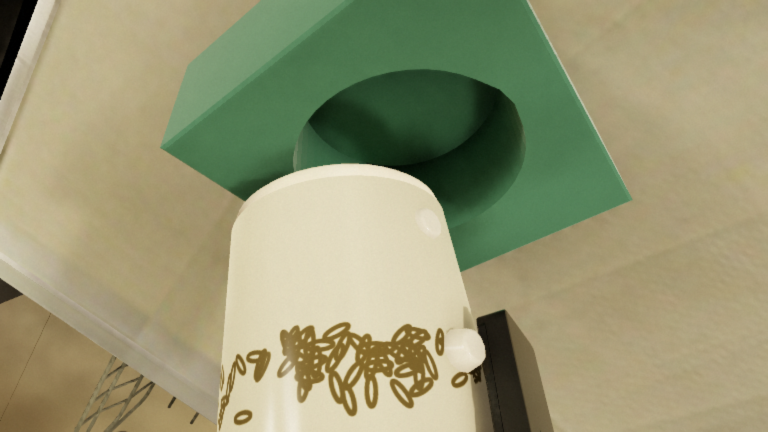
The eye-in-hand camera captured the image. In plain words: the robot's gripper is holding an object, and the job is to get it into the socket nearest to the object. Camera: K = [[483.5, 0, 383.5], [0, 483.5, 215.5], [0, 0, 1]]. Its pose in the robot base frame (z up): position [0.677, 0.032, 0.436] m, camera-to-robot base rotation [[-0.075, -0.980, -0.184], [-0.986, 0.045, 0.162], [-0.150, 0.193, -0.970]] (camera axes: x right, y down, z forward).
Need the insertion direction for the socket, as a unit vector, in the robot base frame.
[0.65, 0.13, -0.75]
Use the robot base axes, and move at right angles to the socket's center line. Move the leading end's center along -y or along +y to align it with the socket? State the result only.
-y
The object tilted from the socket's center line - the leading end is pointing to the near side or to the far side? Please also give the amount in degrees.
near side, 9.6°
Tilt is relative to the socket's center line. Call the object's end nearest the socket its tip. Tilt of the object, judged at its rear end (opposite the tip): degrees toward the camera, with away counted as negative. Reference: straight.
-9.6°
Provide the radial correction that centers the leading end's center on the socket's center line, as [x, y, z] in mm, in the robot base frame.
[9.7, -23.4, 4.4]
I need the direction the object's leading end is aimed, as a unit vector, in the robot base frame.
[0.77, 0.17, -0.62]
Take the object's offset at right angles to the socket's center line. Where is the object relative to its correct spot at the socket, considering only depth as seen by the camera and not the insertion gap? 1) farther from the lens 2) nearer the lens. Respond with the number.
1
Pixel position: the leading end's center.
[339, 217]
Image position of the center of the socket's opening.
[410, 167]
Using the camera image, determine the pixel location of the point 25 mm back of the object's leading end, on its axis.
[347, 296]
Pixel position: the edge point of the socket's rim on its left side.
[294, 175]
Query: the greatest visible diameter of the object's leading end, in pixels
197 px
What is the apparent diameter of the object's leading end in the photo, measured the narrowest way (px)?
98 px
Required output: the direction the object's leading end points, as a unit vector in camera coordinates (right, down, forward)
[-0.13, -0.86, 0.49]
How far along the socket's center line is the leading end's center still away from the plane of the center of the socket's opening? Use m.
0.006 m
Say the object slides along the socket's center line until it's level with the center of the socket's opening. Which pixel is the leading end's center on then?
[339, 202]
